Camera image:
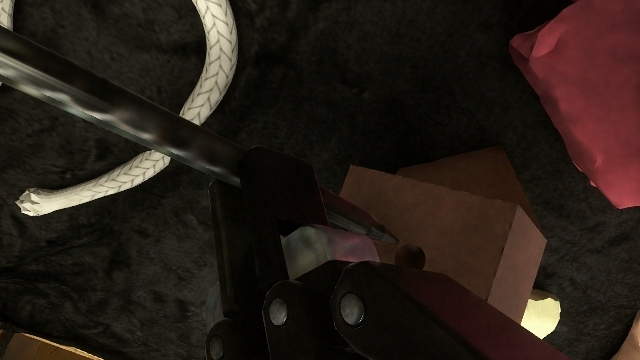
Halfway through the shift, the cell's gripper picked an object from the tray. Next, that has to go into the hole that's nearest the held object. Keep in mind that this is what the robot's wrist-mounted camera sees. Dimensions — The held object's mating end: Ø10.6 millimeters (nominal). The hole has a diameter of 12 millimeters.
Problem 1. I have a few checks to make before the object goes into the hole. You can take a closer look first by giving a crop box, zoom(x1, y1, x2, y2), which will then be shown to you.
zoom(330, 160, 490, 320)
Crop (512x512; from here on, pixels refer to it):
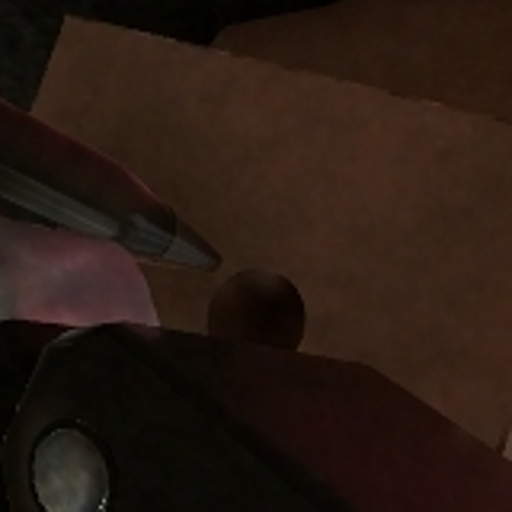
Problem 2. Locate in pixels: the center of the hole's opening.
x=255, y=320
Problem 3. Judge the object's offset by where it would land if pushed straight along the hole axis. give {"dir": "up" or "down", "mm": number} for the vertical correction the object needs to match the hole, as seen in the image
{"dir": "down", "mm": 3.9}
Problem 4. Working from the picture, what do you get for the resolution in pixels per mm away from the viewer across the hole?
8.2
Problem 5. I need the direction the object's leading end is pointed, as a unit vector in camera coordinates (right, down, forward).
[0.74, 0.38, 0.56]
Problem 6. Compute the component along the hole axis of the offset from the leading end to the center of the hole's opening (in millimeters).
15.7 mm
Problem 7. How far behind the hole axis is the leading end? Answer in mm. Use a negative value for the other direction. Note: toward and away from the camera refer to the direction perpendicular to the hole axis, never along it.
-0.3
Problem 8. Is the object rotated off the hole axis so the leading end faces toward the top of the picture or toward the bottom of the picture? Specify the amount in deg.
0°
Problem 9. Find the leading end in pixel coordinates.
x=214, y=262
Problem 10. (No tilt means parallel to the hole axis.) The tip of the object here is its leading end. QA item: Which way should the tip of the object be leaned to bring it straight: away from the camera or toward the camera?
The tip should be leaned 18° away from the camera.
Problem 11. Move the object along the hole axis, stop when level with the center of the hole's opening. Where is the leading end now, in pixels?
x=271, y=289
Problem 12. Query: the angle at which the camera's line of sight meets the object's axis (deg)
44°
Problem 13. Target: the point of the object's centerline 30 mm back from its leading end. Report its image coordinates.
x=10, y=165
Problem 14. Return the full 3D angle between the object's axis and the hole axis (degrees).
18°
